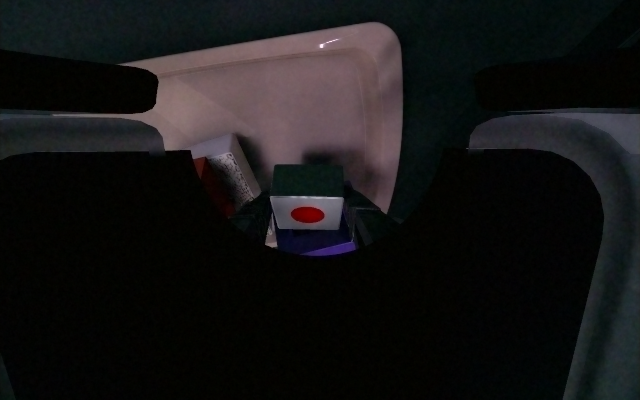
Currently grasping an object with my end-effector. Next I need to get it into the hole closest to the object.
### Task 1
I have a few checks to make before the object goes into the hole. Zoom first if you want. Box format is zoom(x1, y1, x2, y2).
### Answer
zoom(240, 110, 400, 270)
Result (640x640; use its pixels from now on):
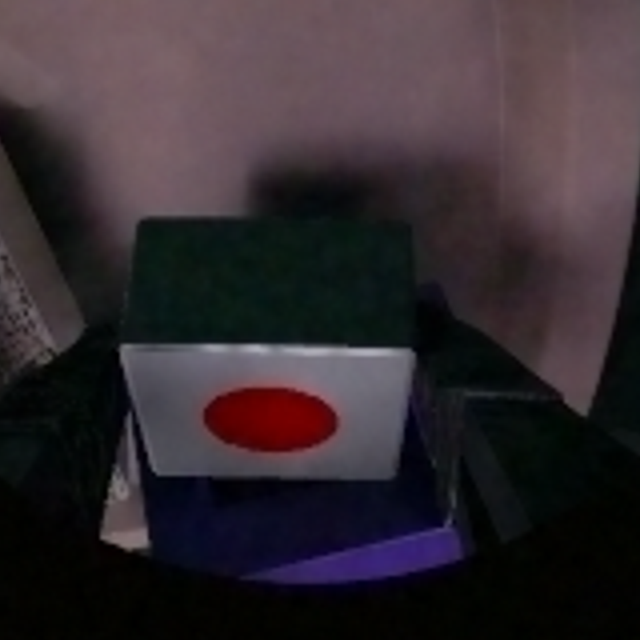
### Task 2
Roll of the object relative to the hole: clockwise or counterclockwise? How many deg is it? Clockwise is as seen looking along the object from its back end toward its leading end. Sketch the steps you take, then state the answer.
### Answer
Across its leading end, its midline runs from (159, 420) to (396, 423)
Matched to the hole, that would run from (160, 445) to (392, 398)
So it's rolled about 14° clockwise
Final answer: Clockwise, 14 deg
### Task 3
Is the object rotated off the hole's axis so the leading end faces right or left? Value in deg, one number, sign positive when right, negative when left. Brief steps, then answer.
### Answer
Leading end at (277, 421)
30 mm back along its center line: (267, 309)
If it were straight, that would be at (252, 312)
The difference has a component of 15.6 px right
At about 7.54 px/mm, that's 15.6 / 7.54 = 2.1 mm
Its back end leans asin(2.1 / 30) = 4° that way, so its leading end points left
Final answer: -4
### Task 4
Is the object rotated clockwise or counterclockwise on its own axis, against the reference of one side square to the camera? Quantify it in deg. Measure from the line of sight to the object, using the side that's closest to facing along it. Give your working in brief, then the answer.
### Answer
Across its leading end, its midline runs from (159, 420) to (396, 423)
Square to the camera, that would run from (158, 432) to (395, 410)
So it's rolled about 7° clockwise
Final answer: Clockwise, 7 deg
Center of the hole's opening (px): (310, 421)
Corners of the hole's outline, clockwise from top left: (180, 391), (410, 337), (447, 452), (202, 511)
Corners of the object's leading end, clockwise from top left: (166, 365), (395, 368), (397, 481), (152, 478)
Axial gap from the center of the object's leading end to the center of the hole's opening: 1.3 mm
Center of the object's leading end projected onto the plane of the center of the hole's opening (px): (278, 425)
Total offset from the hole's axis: 5.0 mm
